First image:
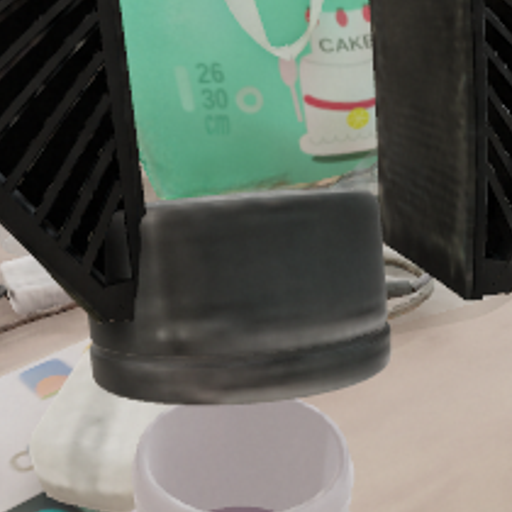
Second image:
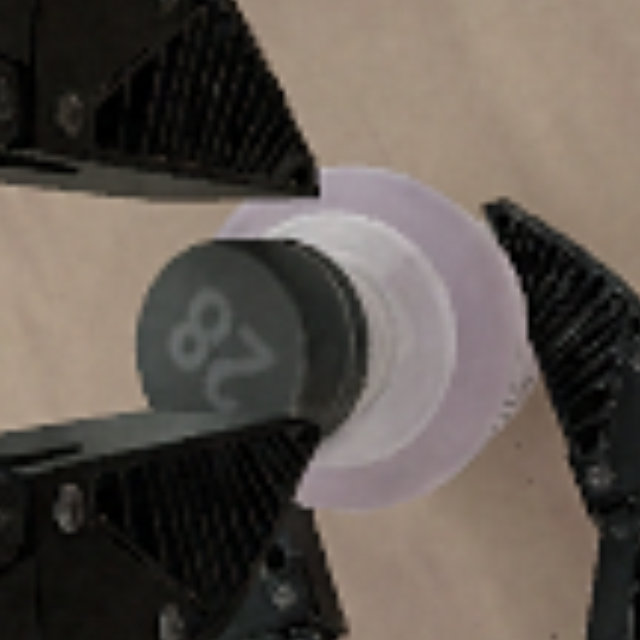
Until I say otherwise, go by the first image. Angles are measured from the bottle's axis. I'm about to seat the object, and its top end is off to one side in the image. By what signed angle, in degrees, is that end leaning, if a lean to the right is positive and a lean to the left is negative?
-4°
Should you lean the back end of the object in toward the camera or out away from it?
toward
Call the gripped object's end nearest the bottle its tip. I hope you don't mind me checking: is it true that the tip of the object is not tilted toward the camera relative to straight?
No
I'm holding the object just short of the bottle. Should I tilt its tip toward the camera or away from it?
Away from the camera.
